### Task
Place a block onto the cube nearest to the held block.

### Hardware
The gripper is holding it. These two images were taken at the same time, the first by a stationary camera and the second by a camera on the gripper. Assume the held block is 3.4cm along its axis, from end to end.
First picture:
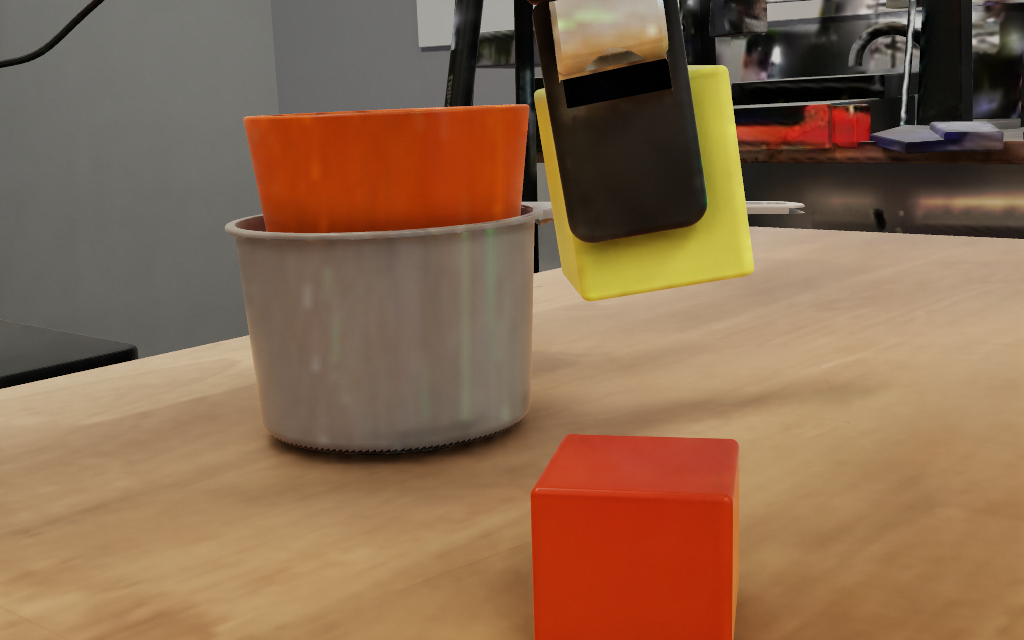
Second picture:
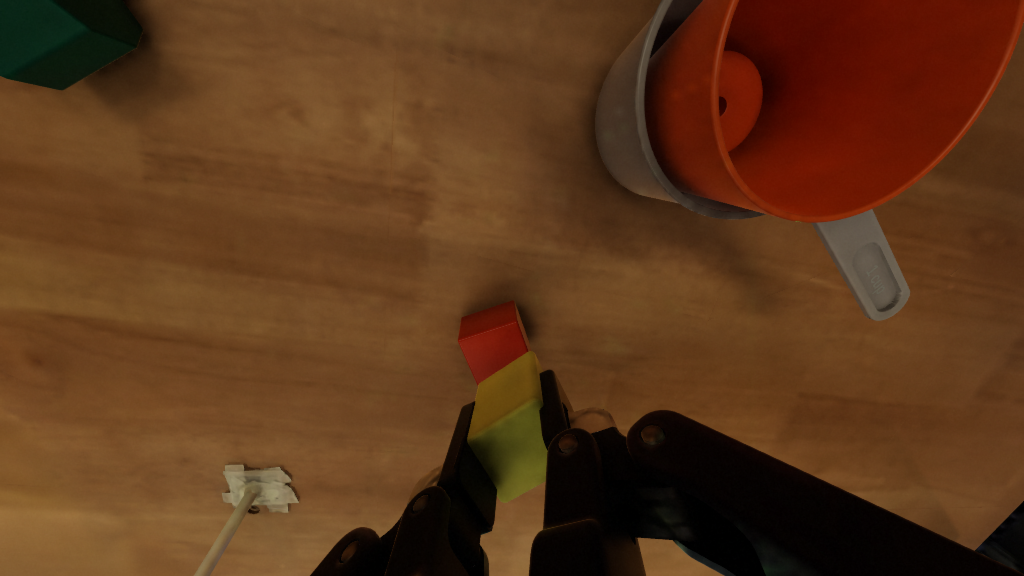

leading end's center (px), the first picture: [652, 276]
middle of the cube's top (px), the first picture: [639, 460]
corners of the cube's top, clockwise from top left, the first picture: [562, 432], [738, 436], [732, 494], [528, 488]
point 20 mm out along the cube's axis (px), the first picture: [637, 347]
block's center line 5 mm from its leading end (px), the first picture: [648, 248]
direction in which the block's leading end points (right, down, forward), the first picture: [0.16, 0.96, 0.21]
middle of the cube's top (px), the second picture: [497, 356]
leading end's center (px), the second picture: [518, 392]
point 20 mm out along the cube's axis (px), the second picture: [498, 379]
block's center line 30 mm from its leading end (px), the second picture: [519, 445]
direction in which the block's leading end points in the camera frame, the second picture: [0.01, -0.24, 0.97]
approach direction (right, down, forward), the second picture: [-0.08, -0.33, 0.94]
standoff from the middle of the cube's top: 30.8 mm
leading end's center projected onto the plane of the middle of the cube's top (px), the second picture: [513, 354]
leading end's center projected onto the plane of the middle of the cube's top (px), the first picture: [656, 447]
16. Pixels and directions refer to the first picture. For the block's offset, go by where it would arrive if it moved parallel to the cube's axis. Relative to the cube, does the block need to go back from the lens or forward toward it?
Forward toward the lens, 7.9 mm.
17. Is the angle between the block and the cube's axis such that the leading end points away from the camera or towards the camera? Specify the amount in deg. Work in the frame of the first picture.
away, 3°
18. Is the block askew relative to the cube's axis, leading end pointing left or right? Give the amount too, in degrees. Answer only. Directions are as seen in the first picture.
right, 7°
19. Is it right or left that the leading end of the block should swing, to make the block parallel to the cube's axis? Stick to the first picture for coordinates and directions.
left
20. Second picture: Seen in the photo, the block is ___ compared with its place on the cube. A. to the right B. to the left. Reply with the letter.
A
